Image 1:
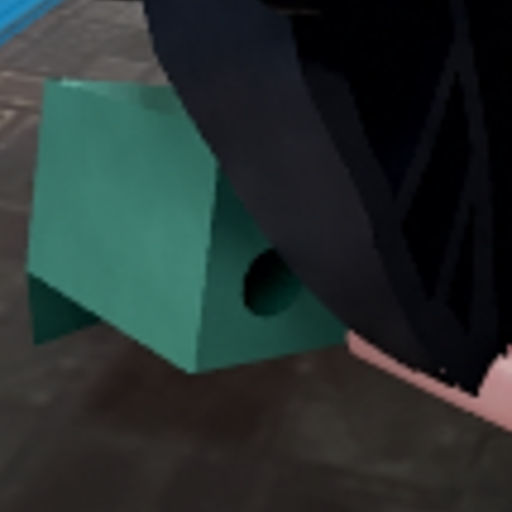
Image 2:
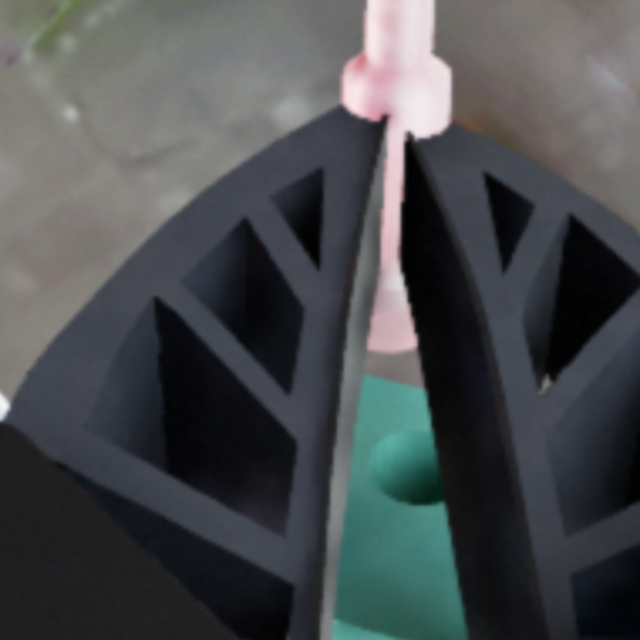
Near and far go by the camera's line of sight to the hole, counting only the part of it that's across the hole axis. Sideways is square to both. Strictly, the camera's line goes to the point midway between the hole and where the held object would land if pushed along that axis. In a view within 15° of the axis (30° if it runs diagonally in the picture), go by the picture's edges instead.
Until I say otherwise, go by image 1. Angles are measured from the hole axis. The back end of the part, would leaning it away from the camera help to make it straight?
No

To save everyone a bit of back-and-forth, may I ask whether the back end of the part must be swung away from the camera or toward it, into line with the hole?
Toward

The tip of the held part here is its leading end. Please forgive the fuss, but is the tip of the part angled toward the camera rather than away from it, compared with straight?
Yes

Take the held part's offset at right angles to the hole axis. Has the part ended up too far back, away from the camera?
Yes
